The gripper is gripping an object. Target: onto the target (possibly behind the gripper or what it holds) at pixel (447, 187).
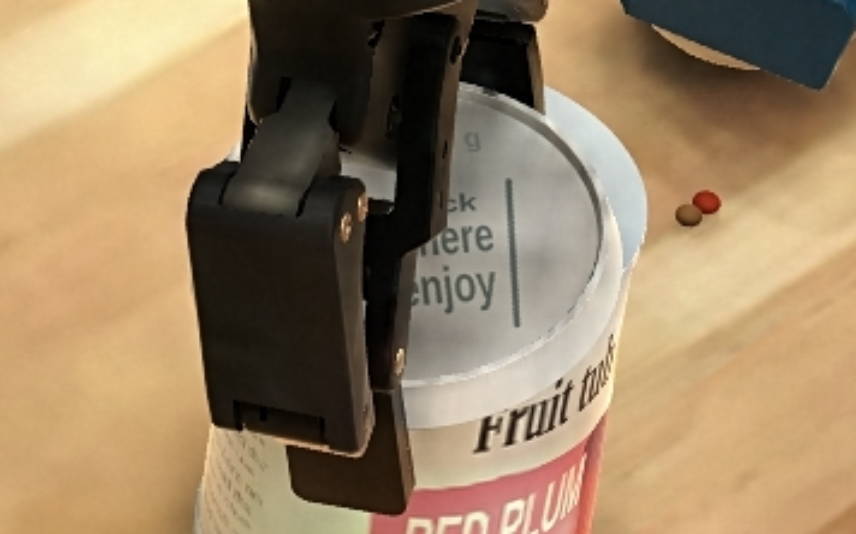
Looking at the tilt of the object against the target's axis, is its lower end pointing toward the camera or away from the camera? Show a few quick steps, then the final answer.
If it were straight, the object would be seen about 49° from end-on
It's seen about 41° from end-on
Its back end leans 49 - 41 = 8° toward the camera, so its lower end points away from the camera
Answer: away
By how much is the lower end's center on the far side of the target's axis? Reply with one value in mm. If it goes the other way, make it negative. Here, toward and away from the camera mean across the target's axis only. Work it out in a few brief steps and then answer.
Lower end at [405, 263], target at [447, 187]
Gap along the axis ≈ 7.3 mm
Pushed straight on, it lands at [401, 293]
Its miss has a component of 112.1 px toward the camera
Scale that way ≈ 3.54 px/mm
Offset = 112.1 / 3.54 = 31.7 mm
Answer: -31.7
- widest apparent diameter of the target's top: 403 px
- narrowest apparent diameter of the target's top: 258 px
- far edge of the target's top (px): [465, 58]
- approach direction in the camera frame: [-0.10, 0.77, 0.63]
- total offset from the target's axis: 32.1 mm
